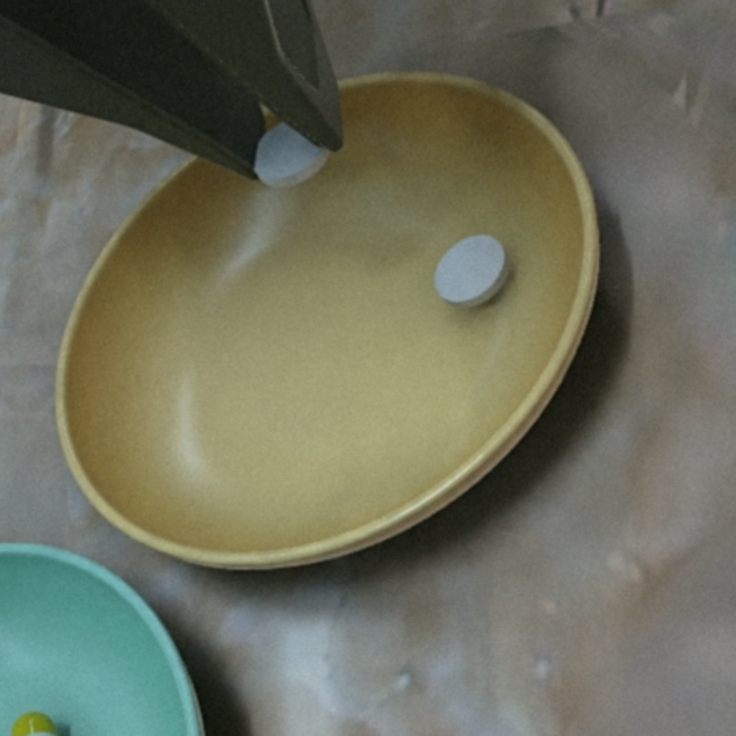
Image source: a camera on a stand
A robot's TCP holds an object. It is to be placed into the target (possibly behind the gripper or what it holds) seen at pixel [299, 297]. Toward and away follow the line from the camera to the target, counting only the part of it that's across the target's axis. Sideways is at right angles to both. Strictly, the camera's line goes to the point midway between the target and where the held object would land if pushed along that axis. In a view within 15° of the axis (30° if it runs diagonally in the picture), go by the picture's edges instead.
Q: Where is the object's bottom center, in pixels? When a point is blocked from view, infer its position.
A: (298,161)

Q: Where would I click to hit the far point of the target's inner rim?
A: (200,153)

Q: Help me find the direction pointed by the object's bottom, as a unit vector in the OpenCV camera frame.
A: [0.50, 0.55, 0.67]

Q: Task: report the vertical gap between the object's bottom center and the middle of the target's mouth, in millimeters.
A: 21.5 mm

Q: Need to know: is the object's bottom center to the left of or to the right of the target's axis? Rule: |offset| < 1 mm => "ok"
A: Right

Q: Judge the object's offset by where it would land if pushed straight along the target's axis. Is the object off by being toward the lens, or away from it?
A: Away from the lens, 3.2 mm.
